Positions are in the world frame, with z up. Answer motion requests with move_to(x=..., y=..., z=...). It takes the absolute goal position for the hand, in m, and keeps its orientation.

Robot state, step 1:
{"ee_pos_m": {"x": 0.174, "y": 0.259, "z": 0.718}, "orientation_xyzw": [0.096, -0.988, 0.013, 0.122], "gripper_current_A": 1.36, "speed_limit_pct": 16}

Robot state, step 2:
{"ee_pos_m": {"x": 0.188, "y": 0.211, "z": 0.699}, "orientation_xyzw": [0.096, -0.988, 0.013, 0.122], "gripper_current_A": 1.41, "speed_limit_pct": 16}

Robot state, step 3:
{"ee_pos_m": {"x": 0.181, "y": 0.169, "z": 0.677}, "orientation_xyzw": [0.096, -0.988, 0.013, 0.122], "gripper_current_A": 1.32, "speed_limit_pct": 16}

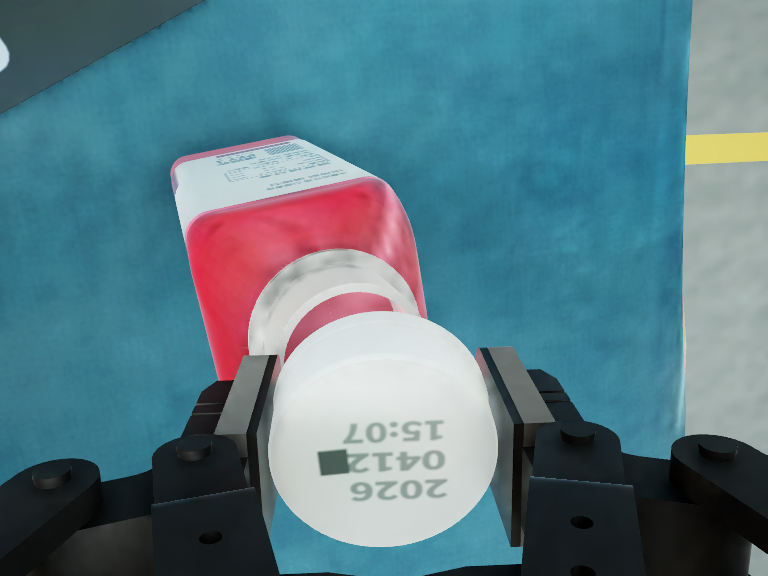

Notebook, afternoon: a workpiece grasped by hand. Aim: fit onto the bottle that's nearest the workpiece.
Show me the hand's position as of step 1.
{"x": 0.174, "y": 0.259, "z": 0.718}

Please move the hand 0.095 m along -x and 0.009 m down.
move_to(x=0.086, y=0.169, z=0.668)
